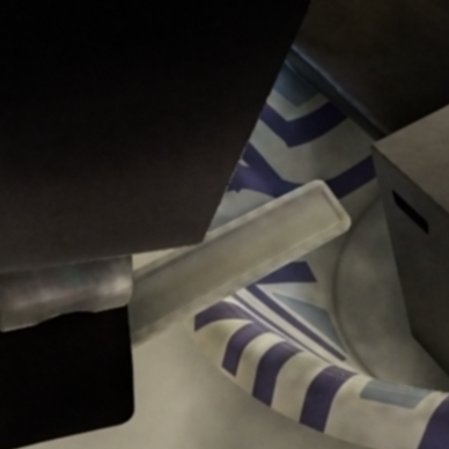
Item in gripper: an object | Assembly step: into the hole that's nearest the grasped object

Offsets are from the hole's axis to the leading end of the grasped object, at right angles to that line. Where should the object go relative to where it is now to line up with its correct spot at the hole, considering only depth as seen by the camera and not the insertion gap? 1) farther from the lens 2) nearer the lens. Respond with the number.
1

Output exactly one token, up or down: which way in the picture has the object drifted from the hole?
up

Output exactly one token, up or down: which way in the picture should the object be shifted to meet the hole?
down

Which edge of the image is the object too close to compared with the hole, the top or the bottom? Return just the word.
top
